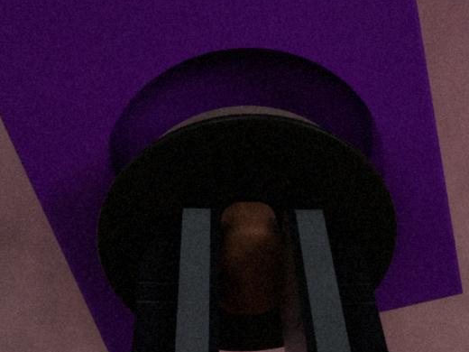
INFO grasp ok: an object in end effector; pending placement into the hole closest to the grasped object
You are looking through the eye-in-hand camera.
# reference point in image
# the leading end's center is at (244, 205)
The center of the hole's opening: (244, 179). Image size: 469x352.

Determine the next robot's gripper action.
Swing the object's back end 4° closer to the camera, pivoting on its leading end. Shift the object 0.0006 m right and 0.0043 m closer to the camera. Then push it straight in.
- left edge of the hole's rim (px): (105, 193)
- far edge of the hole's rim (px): (255, 289)
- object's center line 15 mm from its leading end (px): (247, 250)
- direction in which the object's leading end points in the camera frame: [-0.03, -0.52, 0.85]
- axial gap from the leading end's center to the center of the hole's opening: 0.0036 m
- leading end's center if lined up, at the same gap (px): (245, 188)
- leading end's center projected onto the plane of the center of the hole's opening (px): (243, 196)
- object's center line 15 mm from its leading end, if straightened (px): (248, 247)
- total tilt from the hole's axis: 4°
